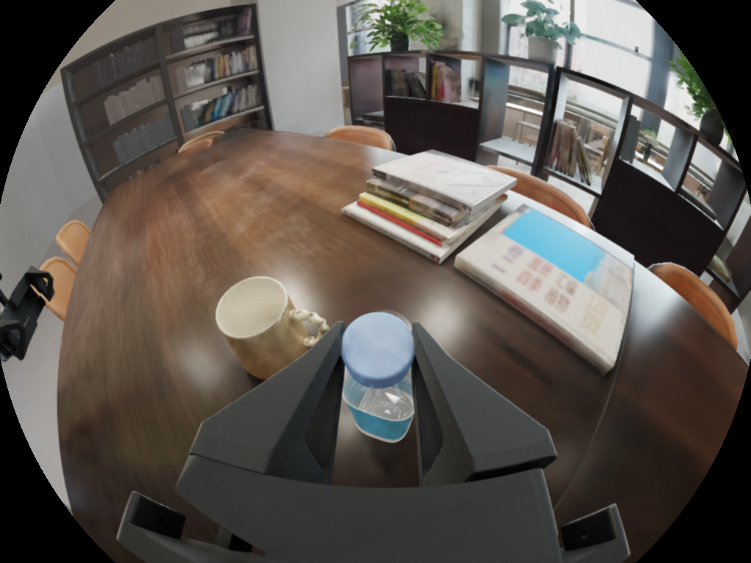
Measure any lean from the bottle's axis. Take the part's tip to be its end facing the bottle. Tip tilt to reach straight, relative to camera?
11° toward the camera.

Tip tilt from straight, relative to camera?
11° away from the camera.

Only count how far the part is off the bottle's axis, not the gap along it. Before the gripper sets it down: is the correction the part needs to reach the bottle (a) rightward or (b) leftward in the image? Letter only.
a

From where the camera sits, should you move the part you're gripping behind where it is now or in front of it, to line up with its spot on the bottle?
Behind

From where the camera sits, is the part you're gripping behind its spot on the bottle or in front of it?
In front
